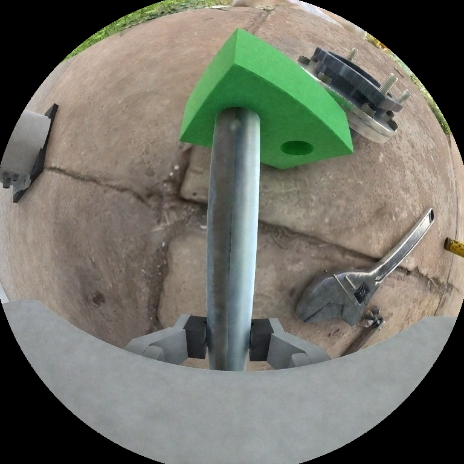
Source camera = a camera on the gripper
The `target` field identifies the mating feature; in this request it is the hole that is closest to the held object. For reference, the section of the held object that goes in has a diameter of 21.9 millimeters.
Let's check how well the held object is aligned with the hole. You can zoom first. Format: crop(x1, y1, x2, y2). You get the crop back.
crop(110, 40, 370, 300)
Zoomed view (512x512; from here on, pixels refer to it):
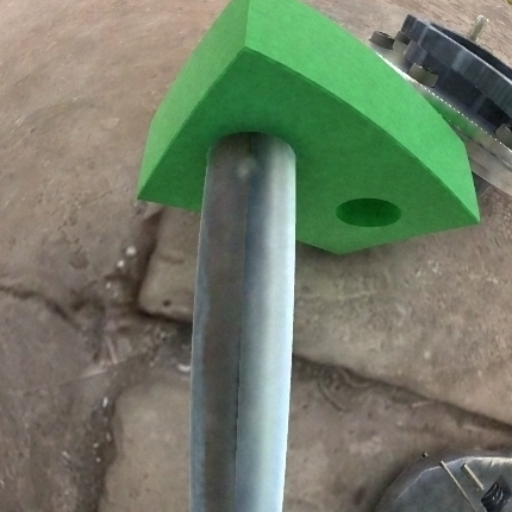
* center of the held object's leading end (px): [251, 155]
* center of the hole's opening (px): [251, 159]
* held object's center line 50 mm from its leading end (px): [244, 353]
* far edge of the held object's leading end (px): [250, 177]

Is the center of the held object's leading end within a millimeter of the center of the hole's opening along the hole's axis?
yes
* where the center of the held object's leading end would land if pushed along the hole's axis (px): [252, 153]

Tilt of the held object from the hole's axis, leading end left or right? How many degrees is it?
left, 1°

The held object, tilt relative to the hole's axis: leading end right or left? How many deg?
left, 1°

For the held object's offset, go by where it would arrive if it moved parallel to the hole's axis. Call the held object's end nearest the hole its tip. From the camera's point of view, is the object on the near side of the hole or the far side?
The near side.

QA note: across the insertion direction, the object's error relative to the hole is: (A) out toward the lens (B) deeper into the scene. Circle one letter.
A
